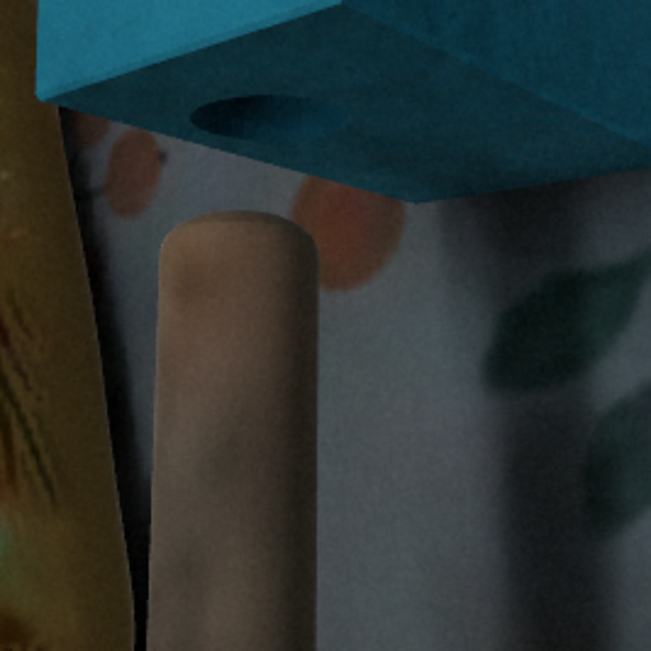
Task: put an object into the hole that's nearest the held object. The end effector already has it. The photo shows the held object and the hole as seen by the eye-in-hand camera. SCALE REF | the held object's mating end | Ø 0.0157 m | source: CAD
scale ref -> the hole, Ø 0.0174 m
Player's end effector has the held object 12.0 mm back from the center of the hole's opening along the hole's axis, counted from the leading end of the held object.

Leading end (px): (240, 214)
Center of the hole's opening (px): (270, 119)
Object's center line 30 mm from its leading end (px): (233, 519)
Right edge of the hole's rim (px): (351, 120)
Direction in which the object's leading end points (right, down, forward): [0.02, -0.99, 0.17]
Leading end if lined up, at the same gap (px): (269, 229)
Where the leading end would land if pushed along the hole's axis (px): (241, 97)

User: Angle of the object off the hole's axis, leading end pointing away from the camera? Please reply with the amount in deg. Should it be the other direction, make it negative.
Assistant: 4

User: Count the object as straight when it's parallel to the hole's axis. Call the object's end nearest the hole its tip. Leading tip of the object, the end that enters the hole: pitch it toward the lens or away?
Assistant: Toward the lens

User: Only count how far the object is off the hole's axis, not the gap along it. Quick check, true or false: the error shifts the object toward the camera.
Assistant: True

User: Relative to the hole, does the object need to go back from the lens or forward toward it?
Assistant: Back from the lens, 7.9 mm.
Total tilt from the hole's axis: 4°
